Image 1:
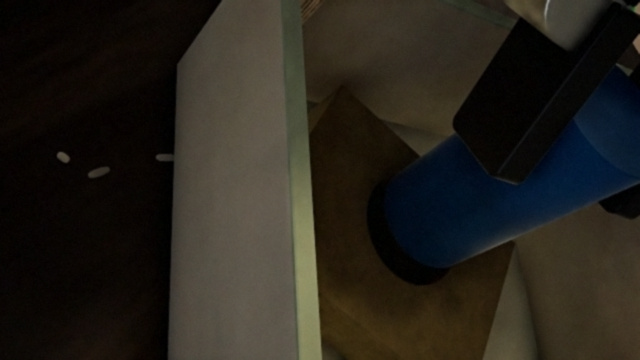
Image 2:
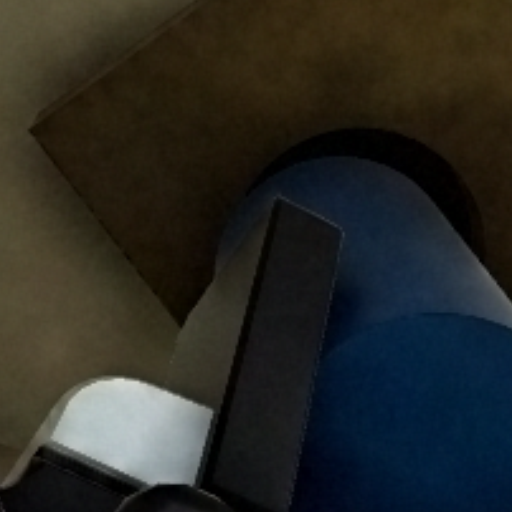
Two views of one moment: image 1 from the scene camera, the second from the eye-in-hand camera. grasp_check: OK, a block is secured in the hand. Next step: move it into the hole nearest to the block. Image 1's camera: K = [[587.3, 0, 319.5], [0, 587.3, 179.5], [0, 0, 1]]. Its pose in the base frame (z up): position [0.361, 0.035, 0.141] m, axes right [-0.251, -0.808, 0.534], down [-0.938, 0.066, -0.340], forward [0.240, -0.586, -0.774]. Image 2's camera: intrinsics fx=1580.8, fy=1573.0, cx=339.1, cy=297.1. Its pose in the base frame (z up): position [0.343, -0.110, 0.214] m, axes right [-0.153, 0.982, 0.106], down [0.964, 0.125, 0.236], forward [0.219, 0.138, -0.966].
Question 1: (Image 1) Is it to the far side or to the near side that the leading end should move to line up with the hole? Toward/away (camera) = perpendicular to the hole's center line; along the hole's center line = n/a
near side
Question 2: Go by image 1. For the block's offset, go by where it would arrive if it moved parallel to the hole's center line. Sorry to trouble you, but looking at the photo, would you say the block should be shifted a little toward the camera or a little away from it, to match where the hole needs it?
toward
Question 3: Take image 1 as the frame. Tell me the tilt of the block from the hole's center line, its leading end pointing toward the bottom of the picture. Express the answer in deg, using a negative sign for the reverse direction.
4
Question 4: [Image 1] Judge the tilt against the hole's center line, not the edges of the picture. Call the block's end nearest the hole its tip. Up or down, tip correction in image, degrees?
Up 4°
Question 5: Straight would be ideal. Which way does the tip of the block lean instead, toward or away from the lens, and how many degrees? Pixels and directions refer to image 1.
Away from the lens, 2°
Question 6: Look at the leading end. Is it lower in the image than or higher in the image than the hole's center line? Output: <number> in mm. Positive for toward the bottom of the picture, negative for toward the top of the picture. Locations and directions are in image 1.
-1.3
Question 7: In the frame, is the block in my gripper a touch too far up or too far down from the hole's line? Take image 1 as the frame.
up
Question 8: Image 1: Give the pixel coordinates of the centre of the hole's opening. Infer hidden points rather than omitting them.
(413, 228)
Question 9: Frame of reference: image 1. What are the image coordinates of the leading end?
(428, 216)
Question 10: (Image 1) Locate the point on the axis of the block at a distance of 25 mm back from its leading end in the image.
(491, 180)
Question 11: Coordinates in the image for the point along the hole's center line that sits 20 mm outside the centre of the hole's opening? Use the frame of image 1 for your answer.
(465, 206)
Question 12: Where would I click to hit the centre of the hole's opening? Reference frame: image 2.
(358, 255)
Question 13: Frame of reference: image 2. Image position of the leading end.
(335, 273)
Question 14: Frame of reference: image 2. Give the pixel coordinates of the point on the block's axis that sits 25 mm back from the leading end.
(367, 341)
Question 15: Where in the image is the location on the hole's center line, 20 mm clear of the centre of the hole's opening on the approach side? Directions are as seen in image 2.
(379, 293)
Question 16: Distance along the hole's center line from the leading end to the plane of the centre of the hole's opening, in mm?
3.7 mm
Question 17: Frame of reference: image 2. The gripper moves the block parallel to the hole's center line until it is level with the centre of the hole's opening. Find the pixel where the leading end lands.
(332, 266)
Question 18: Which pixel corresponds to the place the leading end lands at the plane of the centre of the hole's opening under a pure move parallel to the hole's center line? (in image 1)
(419, 220)
